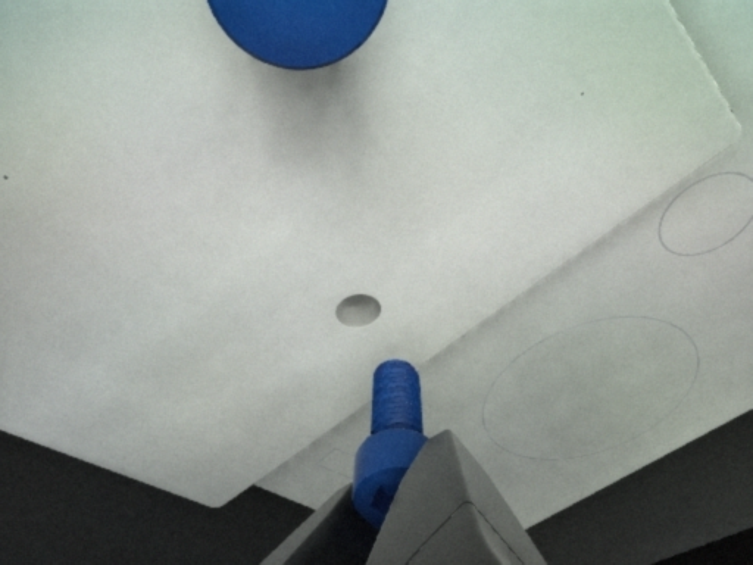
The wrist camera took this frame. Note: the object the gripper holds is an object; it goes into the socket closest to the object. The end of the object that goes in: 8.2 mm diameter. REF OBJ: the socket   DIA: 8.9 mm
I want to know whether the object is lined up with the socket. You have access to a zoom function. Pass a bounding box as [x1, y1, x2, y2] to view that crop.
[210, 215, 560, 565]
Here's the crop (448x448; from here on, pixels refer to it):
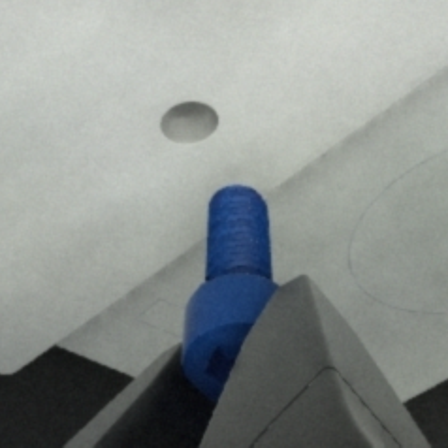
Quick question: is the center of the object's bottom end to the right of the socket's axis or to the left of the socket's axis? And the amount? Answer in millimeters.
right, 4.8 mm
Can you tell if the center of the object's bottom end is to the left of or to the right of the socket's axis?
right
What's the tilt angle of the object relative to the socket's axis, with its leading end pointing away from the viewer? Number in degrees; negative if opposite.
13.7
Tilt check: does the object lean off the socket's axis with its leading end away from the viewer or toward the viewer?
away
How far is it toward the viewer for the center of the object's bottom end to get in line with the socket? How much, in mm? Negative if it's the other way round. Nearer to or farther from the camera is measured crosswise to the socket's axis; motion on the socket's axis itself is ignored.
-1.8
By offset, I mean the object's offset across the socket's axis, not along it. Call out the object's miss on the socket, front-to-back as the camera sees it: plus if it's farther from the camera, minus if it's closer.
-1.8 mm
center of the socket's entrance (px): (189, 124)
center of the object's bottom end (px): (238, 208)
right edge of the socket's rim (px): (217, 119)
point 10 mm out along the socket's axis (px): (197, 170)
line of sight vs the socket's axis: 43.7 degrees
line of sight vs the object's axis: 36.7 degrees
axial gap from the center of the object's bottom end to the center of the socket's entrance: 20.1 mm
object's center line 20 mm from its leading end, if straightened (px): (263, 336)
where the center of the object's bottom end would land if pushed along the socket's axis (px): (218, 110)
